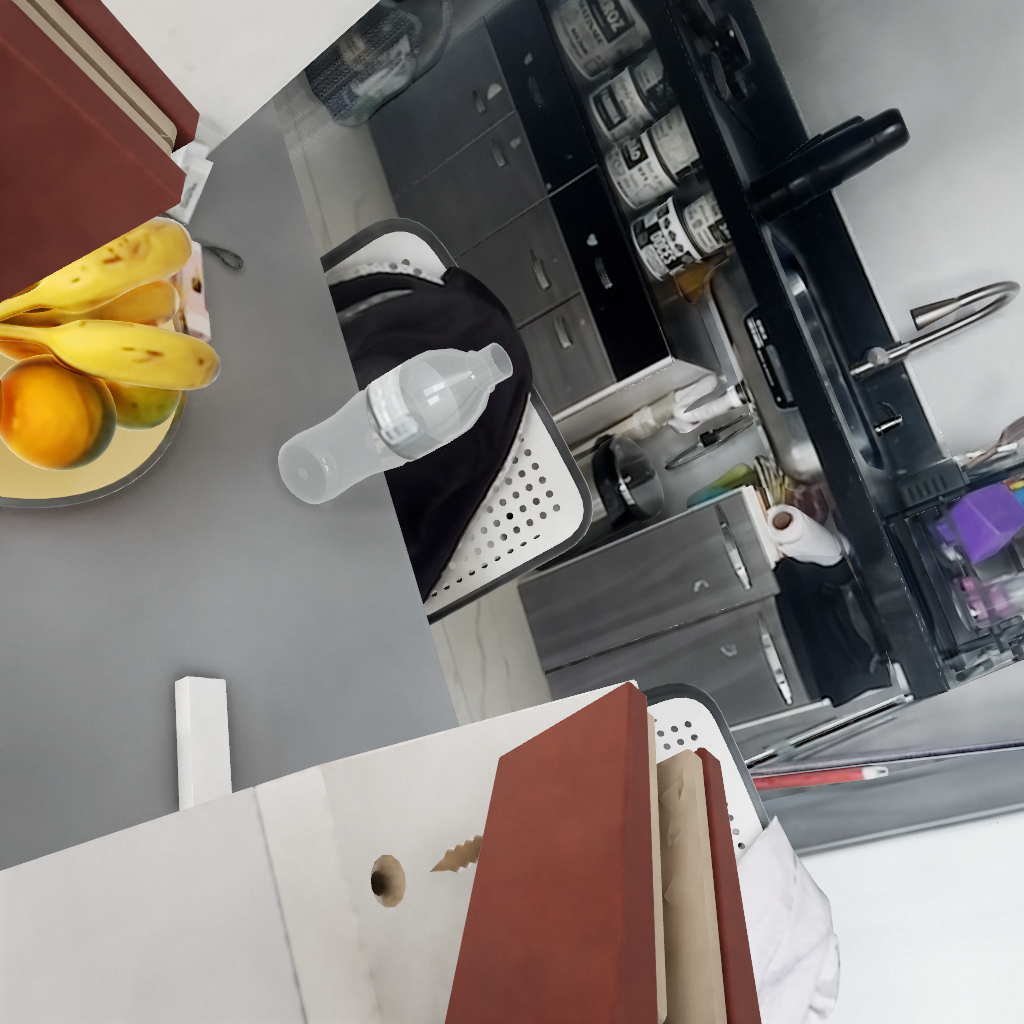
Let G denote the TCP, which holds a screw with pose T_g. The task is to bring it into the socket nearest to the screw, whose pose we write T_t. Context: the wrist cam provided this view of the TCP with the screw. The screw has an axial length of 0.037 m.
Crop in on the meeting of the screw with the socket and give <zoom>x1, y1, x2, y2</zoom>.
<zoom>320, 830, 510, 1020</zoom>
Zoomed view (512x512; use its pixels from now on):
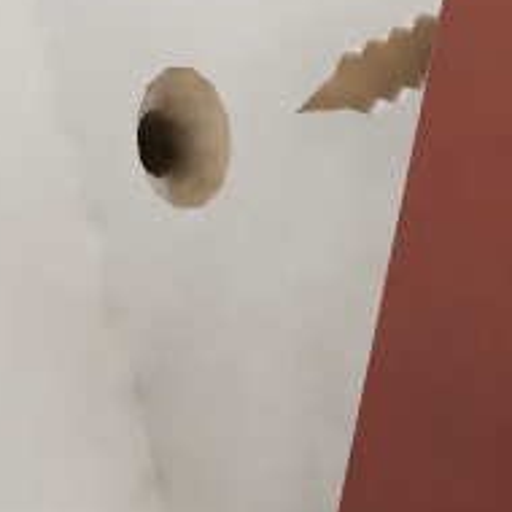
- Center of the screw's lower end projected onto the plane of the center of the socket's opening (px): (153, 145)

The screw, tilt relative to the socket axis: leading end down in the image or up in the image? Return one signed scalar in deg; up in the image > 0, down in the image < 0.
-10

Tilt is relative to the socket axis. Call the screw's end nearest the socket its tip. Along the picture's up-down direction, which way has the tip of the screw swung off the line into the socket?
Downward

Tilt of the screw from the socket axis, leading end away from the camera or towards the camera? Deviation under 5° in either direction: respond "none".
none
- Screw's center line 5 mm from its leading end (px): (363, 79)
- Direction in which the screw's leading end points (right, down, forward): [-0.76, 0.51, 0.40]
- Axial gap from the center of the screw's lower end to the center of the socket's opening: 11 mm
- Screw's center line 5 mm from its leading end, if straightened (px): (365, 96)

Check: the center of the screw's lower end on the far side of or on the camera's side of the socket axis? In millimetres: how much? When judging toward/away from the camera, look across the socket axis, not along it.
3 mm to the camera's side

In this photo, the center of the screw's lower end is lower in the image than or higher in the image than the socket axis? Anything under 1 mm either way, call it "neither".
neither
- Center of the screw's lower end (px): (295, 112)
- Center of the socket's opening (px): (184, 137)
